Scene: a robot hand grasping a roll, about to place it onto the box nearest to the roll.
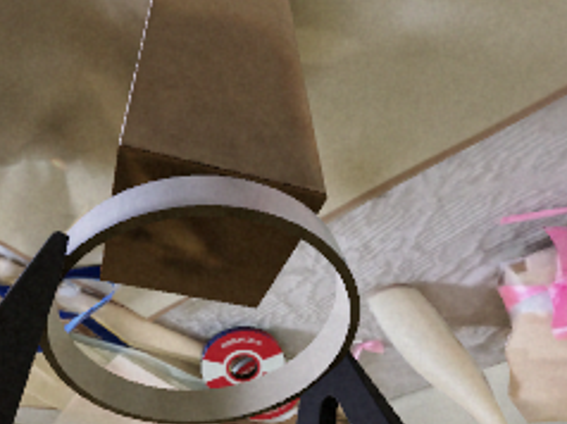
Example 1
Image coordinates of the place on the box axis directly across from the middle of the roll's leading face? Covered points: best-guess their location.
(197, 330)
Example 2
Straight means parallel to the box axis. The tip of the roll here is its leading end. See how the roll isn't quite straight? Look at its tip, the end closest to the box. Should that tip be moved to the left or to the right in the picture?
Right
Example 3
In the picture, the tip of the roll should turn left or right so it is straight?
right
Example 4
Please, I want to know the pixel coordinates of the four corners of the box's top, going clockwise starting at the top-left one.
(117, 148), (329, 198), (257, 309), (98, 281)
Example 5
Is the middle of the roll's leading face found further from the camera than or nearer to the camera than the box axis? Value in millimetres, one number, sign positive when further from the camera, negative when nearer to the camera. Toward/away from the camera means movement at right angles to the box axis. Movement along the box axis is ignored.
-11
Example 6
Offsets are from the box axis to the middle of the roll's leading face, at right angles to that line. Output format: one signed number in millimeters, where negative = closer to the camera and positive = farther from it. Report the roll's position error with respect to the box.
-11
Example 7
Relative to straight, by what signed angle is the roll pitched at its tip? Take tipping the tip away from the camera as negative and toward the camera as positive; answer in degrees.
-11°
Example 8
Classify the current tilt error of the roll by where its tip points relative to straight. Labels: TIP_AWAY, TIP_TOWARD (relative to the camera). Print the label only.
TIP_AWAY
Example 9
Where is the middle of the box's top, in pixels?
(200, 244)
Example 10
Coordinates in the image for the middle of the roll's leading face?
(198, 308)
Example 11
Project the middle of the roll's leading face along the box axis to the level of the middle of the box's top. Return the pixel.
(202, 219)
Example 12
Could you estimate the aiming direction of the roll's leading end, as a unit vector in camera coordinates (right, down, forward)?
[-0.06, -0.68, 0.73]
